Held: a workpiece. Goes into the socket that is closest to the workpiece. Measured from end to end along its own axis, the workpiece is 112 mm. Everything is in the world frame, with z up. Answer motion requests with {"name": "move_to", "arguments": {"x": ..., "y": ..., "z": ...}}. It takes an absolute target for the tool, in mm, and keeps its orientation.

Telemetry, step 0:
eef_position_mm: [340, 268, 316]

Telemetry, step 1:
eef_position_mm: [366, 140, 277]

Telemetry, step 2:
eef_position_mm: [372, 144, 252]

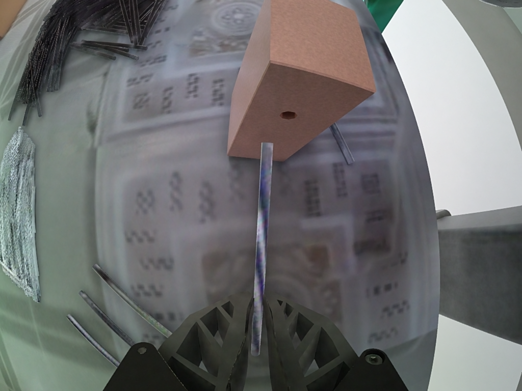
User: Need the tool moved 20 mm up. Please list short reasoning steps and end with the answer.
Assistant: Now at [372, 144, 252]
Move by [0, 0, 20]
x: 372 + 0 = 372
y: 144 + 0 = 144
z: 252 + 20 = 272
=> {"name": "move_to", "arguments": {"x": 372, "y": 144, "z": 272}}
